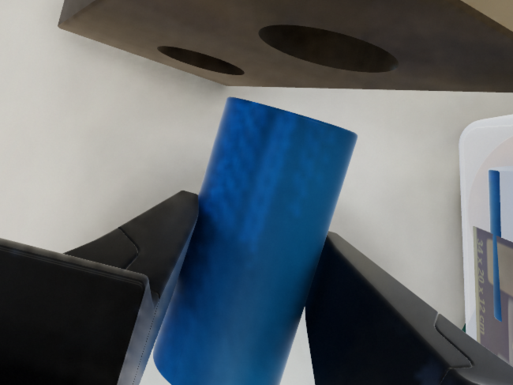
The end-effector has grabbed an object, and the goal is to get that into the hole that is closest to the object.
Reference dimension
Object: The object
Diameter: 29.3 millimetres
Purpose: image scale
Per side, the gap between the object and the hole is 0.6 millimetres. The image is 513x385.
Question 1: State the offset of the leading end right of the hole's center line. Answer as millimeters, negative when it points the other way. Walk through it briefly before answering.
Leading end at (291, 115), hole at (326, 50)
Gap along the axis ≈ 15.3 mm
Pushed straight in, it lands at (310, 46)
Its miss has a component of 16.2 px left
Scale that way ≈ 4.66 px/mm
Offset = 16.2 / 4.66 = 3.5 mm
Answer: -3.5
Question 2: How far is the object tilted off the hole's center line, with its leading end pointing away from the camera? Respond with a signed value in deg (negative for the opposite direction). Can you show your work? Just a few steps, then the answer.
If it were straight, the object would be seen about 84° from end-on
It's seen about 88° from end-on
Its back end leans 88 - 84 = 4° farther from the camera, so its leading end points closer to the camera
Answer: -4
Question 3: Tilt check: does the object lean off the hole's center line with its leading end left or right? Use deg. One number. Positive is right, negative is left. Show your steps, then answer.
Leading end at (291, 115)
50 mm back along its center line: (227, 329)
If it were straight, that would be at (231, 336)
The difference has a component of 5.8 px left
At about 4.53 px/mm, that's 5.8 / 4.53 = 1.3 mm
Its back end leans asin(1.3 / 50) = 1° that way, so its leading end points right
Answer: 1
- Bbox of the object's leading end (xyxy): [227, 96, 358, 134]
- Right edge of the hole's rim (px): (397, 67)
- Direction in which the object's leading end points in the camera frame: [0.28, -0.96, -0.08]
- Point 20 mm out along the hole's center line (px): (301, 140)
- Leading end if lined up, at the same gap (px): (307, 119)
